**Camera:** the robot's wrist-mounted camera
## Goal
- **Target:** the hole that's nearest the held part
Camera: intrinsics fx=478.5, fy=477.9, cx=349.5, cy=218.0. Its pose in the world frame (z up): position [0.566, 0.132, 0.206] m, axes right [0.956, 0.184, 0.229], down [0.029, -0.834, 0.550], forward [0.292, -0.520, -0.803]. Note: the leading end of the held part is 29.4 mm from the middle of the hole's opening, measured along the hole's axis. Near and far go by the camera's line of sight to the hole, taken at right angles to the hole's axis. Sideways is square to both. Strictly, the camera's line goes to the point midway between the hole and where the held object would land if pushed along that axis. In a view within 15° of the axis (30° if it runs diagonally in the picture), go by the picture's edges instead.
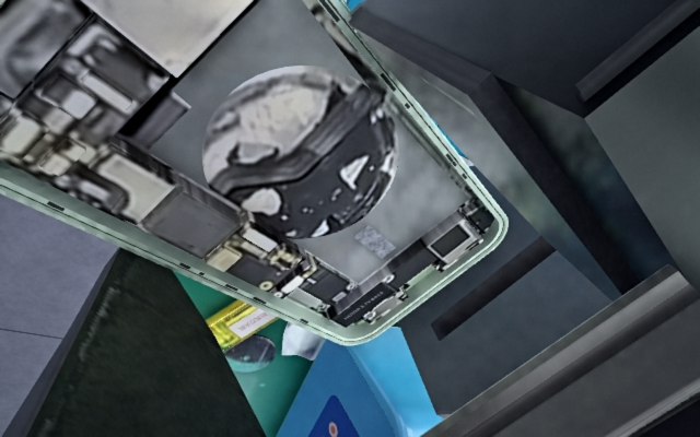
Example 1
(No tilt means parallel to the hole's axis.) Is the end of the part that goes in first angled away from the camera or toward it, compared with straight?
away

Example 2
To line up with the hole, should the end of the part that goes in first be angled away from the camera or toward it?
toward

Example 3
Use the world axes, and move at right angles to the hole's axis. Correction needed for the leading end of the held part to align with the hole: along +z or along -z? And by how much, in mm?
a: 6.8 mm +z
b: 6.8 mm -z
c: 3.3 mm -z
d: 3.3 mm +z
b

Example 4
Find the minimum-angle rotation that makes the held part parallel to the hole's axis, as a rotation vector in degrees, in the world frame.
[-6, -8, 4]

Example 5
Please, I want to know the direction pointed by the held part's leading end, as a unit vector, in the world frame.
[0.76, -0.63, -0.18]

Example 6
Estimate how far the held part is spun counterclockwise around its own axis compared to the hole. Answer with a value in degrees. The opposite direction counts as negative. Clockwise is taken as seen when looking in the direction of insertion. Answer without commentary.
0
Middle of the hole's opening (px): (506, 275)
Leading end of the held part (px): (428, 287)
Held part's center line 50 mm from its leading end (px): (346, 225)
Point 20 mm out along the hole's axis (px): (479, 251)
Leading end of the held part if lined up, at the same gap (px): (465, 238)
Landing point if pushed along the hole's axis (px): (473, 320)
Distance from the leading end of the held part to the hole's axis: 21.5 mm
